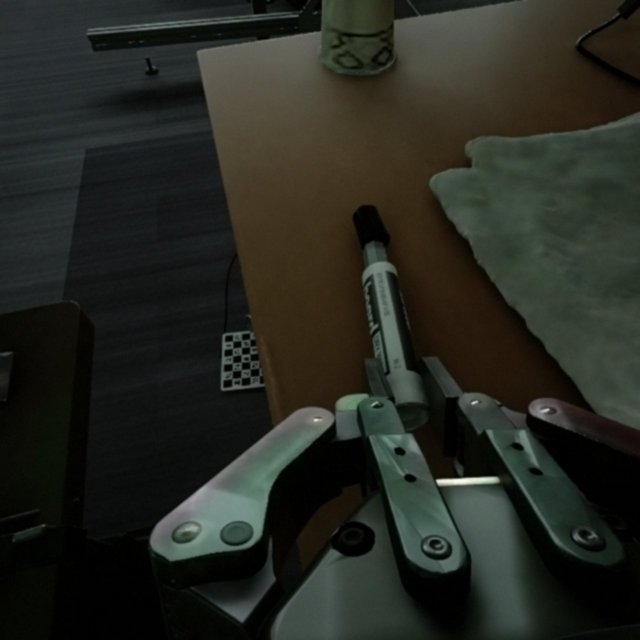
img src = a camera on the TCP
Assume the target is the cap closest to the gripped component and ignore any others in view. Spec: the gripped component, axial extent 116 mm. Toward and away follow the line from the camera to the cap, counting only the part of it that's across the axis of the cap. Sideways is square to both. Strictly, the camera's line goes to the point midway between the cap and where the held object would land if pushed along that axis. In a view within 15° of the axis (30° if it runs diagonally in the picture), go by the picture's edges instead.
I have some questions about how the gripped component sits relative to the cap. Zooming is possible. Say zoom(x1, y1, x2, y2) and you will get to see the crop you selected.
zoom(330, 210, 440, 320)
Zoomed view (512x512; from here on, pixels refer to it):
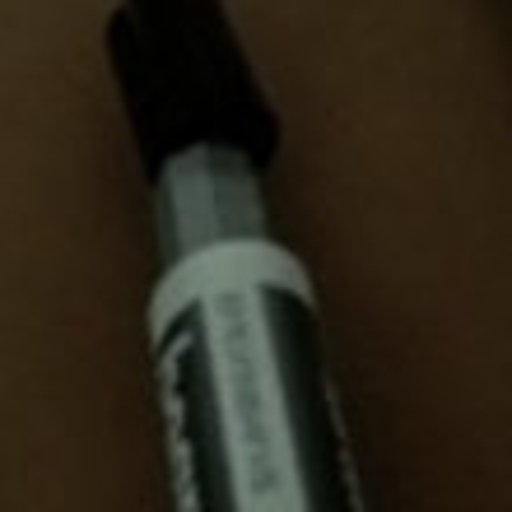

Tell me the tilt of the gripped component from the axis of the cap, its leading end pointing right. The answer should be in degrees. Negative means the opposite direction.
5

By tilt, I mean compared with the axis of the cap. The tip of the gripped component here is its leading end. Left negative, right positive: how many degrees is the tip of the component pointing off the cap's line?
5°

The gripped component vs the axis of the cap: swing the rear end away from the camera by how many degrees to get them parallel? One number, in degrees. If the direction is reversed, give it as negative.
16

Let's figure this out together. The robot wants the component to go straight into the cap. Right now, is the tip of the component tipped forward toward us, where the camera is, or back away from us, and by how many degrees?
Back away from us, 16 degrees.
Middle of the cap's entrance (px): (213, 154)
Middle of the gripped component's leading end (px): (207, 188)
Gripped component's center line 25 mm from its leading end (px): (230, 305)
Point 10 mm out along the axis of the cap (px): (235, 212)
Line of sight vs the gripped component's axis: 33°
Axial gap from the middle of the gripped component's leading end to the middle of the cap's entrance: 3.7 mm
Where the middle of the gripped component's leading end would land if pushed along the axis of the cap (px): (199, 167)
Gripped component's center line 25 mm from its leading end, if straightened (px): (264, 339)
